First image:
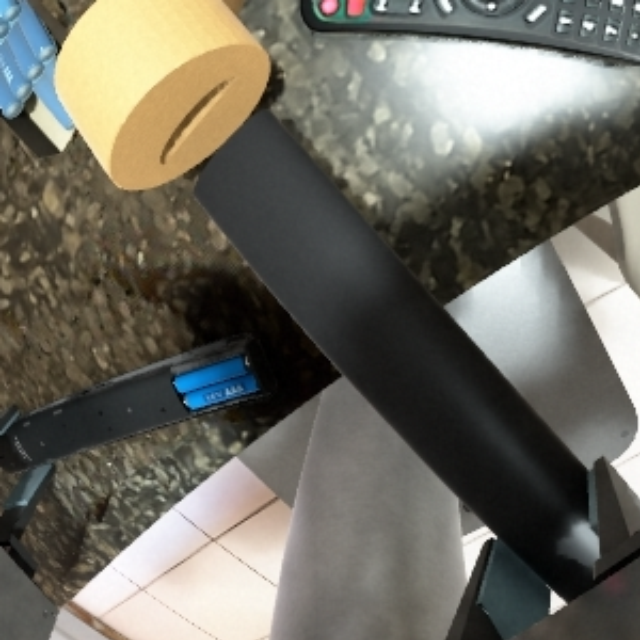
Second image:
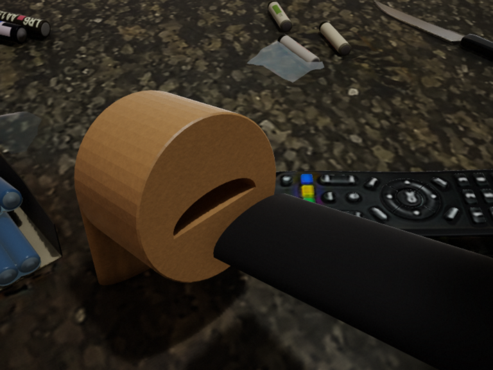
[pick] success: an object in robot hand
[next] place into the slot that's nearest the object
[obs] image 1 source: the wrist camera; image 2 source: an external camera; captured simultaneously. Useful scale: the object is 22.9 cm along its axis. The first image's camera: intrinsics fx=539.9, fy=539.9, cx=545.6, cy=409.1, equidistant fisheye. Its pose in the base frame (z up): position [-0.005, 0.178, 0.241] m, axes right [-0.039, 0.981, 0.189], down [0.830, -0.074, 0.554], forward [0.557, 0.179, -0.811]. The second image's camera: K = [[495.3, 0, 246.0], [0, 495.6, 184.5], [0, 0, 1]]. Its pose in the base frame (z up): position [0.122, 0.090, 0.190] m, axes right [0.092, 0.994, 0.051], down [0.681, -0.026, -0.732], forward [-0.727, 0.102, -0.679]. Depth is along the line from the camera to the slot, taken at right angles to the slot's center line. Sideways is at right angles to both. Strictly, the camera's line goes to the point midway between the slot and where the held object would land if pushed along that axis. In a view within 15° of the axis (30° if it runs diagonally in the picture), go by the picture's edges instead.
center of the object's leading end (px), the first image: (223, 152)
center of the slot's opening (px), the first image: (191, 120)
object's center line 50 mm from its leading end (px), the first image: (314, 261)
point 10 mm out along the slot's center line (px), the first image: (207, 139)
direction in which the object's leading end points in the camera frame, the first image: [-0.64, -0.73, -0.23]
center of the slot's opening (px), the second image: (215, 200)
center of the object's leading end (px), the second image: (252, 217)
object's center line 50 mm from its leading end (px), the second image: (383, 265)
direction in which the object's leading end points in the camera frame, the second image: [-0.70, -0.21, 0.69]
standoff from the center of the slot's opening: 18 mm
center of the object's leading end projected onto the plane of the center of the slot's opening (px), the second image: (218, 200)
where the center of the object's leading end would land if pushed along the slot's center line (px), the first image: (195, 116)
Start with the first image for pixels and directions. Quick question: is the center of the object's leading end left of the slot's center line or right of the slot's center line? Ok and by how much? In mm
right, 2 mm
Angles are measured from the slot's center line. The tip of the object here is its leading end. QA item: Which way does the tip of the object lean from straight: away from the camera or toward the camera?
The tip leans 5° away from the camera.
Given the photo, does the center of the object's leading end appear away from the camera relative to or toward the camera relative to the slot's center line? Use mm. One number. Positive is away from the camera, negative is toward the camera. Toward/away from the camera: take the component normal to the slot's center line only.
0
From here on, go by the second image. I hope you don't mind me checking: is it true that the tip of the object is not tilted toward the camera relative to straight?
Yes
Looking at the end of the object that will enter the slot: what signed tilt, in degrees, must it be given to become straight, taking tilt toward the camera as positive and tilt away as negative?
2°
